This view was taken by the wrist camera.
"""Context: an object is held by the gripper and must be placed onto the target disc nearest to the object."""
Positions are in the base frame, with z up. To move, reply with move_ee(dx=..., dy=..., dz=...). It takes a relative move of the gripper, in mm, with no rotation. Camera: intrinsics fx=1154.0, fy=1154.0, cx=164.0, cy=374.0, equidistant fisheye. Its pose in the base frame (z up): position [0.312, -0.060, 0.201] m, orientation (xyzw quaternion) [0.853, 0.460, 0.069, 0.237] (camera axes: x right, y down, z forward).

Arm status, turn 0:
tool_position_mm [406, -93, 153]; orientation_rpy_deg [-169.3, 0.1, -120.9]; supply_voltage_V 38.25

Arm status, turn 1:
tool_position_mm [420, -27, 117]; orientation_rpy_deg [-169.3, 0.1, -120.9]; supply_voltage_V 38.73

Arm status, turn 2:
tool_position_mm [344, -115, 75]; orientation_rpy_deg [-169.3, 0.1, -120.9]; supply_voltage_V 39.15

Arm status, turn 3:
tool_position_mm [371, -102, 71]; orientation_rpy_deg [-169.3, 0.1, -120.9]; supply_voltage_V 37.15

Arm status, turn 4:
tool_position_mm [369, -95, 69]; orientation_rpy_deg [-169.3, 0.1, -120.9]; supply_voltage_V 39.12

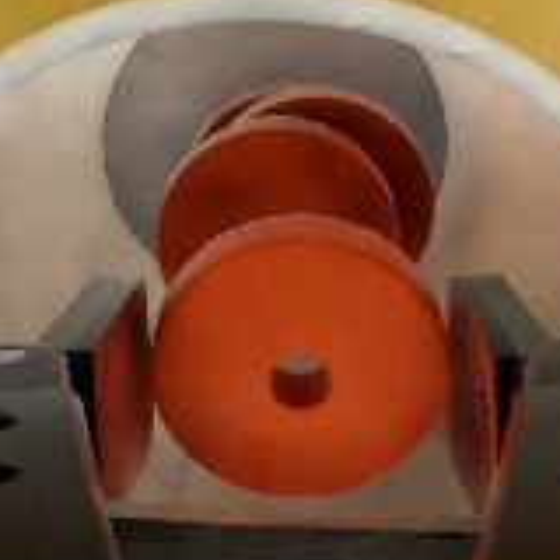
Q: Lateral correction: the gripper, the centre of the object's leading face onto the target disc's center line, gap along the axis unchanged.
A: move_ee(dx=-3, dy=-2, dz=0)

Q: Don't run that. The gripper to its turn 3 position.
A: move_ee(dx=2, dy=-7, dz=2)

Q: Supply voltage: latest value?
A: 39.12 V
